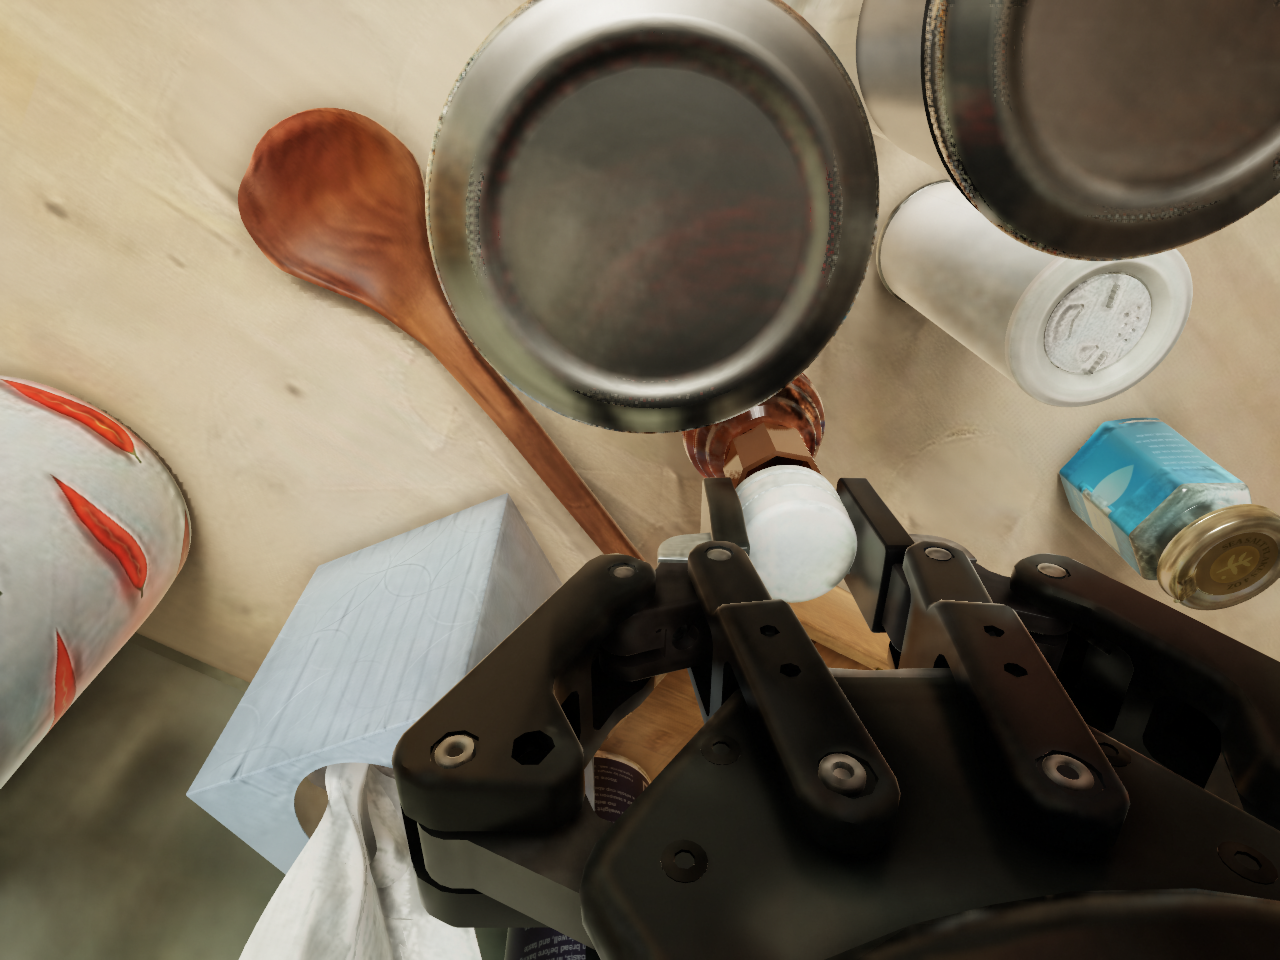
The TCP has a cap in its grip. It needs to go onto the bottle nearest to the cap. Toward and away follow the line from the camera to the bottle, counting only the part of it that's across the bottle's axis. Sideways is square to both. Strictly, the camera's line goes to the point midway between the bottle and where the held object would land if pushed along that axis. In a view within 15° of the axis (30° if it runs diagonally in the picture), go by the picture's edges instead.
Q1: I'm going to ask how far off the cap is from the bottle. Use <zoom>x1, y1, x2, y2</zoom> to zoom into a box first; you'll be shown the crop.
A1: <zoom>660, 400, 860, 600</zoom>
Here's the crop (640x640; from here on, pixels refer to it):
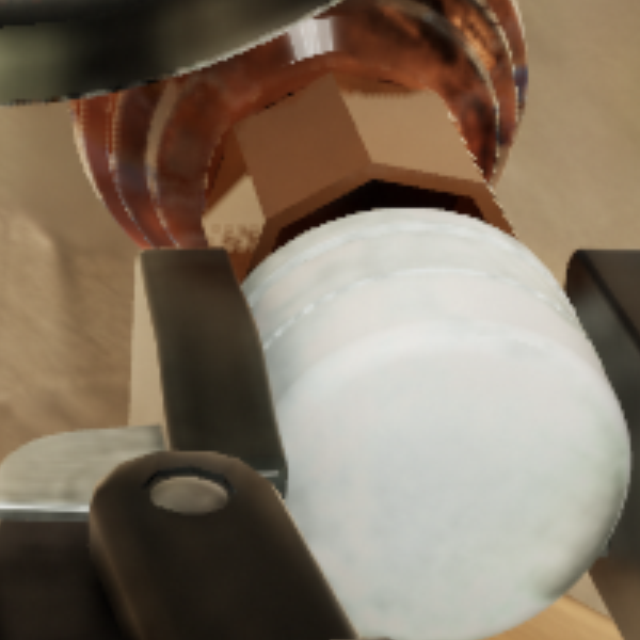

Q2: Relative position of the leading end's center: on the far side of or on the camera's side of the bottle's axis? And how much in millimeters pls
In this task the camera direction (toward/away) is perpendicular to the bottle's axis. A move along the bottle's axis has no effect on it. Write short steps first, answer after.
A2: Leading end at (389, 371), bottle at (381, 294)
Gap along the axis ≈ 3.9 mm
Pushed straight on, it lands at (379, 345)
Its miss has a component of 46.7 px away from the camera
Scale that way ≈ 10.13 px/mm
Offset = 46.7 / 10.13 = 4.6 mm
=> 4.6 mm to the far side

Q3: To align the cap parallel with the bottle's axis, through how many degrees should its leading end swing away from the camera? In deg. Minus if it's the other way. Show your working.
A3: If it were straight, the cap would be seen about 36° from end-on
It's seen about 30° from end-on
Its back end leans 36 - 30 = 6° towards the camera, so its leading end points away from the camera
=> -6

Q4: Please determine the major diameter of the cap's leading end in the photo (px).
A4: 374

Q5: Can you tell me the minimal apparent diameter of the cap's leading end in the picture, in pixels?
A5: 320

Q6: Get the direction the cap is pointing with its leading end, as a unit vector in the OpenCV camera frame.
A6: [0.00, -0.43, 0.90]

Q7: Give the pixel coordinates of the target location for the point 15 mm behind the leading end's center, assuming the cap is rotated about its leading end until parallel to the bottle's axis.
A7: (434, 483)

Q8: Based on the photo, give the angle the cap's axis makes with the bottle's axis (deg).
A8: 6
